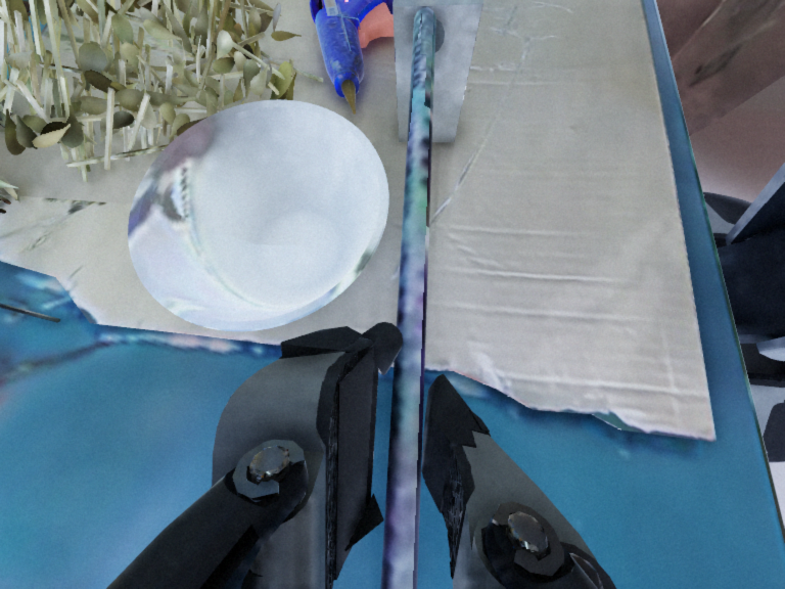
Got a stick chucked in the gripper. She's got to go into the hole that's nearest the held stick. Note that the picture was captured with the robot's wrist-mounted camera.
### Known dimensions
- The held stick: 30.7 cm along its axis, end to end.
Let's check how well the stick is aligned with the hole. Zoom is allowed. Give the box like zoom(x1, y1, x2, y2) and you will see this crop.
zoom(360, 0, 480, 120)
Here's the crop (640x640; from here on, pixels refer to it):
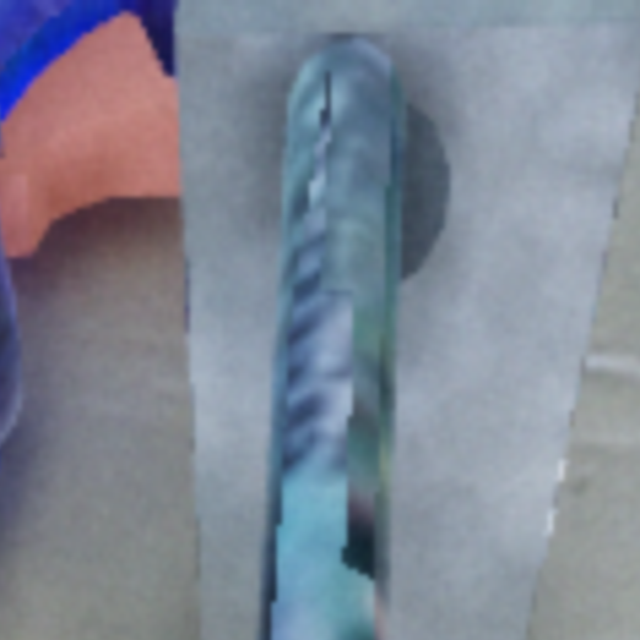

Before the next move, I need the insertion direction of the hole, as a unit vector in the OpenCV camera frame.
[0.07, -0.96, 0.25]

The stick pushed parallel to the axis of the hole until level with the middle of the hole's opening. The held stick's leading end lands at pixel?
(347, 92)

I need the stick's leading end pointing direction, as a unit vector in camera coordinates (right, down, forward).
[0.06, -0.98, 0.18]

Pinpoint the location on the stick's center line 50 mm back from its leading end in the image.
(322, 610)

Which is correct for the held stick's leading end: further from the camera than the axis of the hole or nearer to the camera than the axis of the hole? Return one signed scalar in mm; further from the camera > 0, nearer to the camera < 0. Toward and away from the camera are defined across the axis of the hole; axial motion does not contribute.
-8

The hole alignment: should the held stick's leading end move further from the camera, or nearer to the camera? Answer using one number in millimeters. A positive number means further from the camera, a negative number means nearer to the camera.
8

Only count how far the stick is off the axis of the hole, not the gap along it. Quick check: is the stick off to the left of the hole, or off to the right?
It's off to the left.

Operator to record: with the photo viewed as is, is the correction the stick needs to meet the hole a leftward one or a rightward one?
Rightward

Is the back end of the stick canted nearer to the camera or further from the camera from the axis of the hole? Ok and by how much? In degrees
Further, 4°

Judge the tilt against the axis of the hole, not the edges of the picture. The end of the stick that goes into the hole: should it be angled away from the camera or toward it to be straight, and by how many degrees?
Away from the camera, 4°

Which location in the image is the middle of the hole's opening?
(367, 200)

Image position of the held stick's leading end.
(345, 116)

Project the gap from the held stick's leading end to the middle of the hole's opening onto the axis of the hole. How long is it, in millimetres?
3 mm
